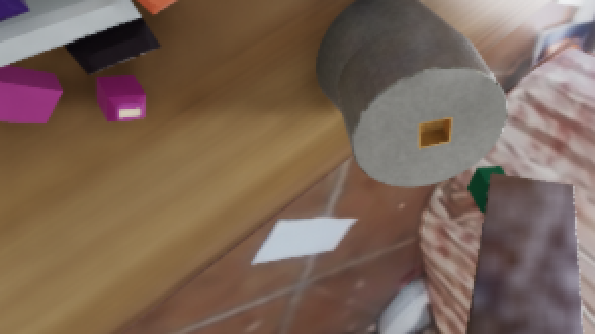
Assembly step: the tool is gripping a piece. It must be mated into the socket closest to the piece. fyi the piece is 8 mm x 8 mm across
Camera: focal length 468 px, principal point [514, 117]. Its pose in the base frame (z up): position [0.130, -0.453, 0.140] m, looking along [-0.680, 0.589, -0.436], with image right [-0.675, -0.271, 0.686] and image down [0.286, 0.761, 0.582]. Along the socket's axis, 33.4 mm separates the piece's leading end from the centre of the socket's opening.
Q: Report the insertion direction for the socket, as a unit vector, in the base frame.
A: [-0.34, 0.00, -0.94]

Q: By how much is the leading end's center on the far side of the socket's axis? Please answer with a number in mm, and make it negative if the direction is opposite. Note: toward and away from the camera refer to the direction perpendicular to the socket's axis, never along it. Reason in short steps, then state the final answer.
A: Leading end at [483, 177], socket at [435, 133]
Gap along the axis ≈ 33.4 mm
Pushed straight in, it lands at [445, 103]
Its miss has a component of 22.6 px towards the camera
Scale that way ≈ 2.08 px/mm
Offset = 22.6 / 2.08 = 10.9 mm
Answer: -10.9

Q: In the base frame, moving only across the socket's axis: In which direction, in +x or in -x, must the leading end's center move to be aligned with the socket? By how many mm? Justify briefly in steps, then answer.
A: Move right ≈ -7.5 mm, along [-0.82, -0.49, 0.30]
Move away from the camera ≈ 10.8 mm, along [-0.46, 0.87, 0.17]
x: -7.5 × -0.82 + 10.8 × -0.46 = 1.2 mm
Answer: +x, 1.2 mm

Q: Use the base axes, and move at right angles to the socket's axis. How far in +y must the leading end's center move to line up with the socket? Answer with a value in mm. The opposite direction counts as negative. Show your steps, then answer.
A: Move right ≈ -7.5 mm, along [-0.82, -0.49, 0.30]
Move away from the camera ≈ 10.8 mm, along [-0.46, 0.87, 0.17]
y: -7.5 × -0.49 + 10.8 × 0.87 = 13.1 mm
Answer: 13.1

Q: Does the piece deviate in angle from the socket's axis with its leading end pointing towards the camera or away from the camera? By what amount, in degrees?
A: Unclear from this view: probably between 17° towards and 12° away. I'd look again from closer, or from another side.

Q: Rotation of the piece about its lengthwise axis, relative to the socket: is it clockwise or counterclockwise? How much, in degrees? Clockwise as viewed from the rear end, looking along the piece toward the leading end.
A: Hard to tell from this view: probably between 30° clockwise and 1° counterclockwise. I'd look again from closer, or from another side.
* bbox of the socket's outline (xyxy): [419, 118, 451, 147]
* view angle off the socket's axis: 47°
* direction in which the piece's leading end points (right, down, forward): [-0.47, -0.61, 0.64]
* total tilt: 4°
